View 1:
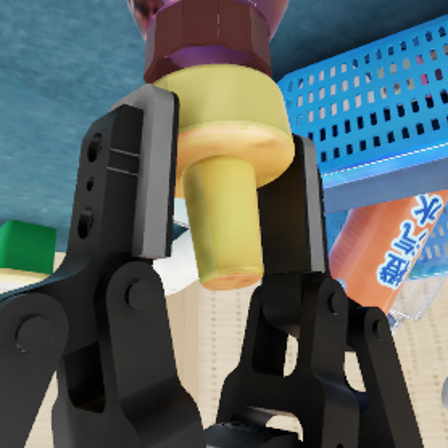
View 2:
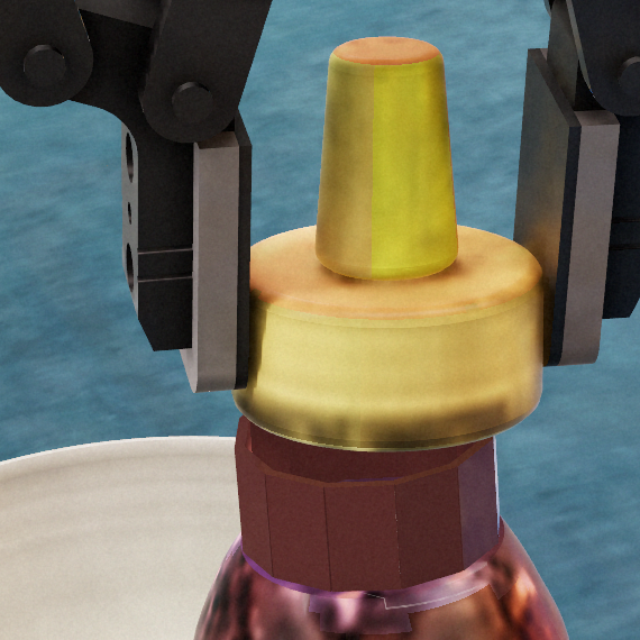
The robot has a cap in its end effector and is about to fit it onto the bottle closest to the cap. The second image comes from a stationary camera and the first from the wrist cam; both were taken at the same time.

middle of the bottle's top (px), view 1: [209, 82]
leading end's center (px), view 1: [208, 106]
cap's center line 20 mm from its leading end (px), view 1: [217, 172]
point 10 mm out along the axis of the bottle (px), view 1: [209, 113]
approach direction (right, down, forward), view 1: [-0.03, -0.85, 0.53]
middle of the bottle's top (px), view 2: [365, 427]
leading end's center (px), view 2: [387, 401]
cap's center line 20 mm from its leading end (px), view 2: [386, 256]
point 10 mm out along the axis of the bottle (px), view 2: [360, 359]
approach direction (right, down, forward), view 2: [0.06, 0.91, 0.40]
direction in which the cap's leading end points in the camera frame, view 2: [0.00, 0.95, 0.31]
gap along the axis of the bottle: 5 mm
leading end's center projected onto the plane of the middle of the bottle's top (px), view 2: [389, 435]
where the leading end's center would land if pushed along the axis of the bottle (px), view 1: [208, 91]
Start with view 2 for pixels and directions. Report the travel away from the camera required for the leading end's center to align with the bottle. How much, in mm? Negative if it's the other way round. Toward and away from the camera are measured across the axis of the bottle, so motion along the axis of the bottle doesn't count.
3
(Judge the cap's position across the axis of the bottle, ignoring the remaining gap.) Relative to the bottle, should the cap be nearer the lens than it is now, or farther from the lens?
Farther
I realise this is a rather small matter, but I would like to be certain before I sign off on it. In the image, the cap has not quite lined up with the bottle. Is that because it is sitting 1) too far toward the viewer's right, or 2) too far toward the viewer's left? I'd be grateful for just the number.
1
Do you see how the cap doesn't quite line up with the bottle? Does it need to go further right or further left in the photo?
It needs to go further left.
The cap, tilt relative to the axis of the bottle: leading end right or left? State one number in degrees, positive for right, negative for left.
-4
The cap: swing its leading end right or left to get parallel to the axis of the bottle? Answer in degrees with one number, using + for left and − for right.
-4
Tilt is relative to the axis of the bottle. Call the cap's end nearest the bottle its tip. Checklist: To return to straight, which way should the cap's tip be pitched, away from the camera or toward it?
The tip should be pitched 5° away from the camera.
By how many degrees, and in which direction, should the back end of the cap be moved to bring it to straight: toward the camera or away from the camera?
5°, toward the camera
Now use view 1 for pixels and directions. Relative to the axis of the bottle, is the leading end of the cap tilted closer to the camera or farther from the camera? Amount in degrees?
1° farther
